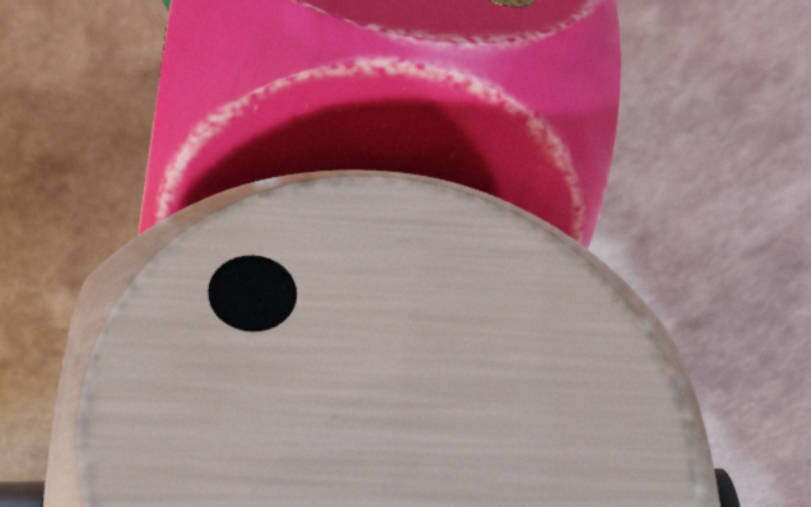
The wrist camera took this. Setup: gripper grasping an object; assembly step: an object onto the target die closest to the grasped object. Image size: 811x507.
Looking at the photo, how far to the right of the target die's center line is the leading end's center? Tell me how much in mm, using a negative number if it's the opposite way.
-2.4
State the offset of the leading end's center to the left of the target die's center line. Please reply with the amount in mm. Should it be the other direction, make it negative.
+2.4
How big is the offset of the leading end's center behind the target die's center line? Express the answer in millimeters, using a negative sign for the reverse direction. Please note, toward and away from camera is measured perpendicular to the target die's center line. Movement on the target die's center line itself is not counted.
-0.2
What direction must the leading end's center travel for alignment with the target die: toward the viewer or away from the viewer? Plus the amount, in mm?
Away, 0.2 mm
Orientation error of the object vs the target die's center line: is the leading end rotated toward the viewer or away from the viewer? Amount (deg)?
Toward, 13 deg
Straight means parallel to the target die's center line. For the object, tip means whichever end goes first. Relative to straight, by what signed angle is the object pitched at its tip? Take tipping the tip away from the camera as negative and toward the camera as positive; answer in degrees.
+13°
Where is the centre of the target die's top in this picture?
[367, 239]
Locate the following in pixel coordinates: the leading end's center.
[346, 308]
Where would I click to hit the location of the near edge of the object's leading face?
[337, 158]
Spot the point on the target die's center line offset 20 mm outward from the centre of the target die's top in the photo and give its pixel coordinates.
[374, 381]
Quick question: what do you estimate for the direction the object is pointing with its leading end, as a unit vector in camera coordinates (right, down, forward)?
[0.01, -0.75, 0.66]
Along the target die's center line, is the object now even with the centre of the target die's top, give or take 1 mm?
No
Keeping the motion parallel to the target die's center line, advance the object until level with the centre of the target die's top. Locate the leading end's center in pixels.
[344, 239]
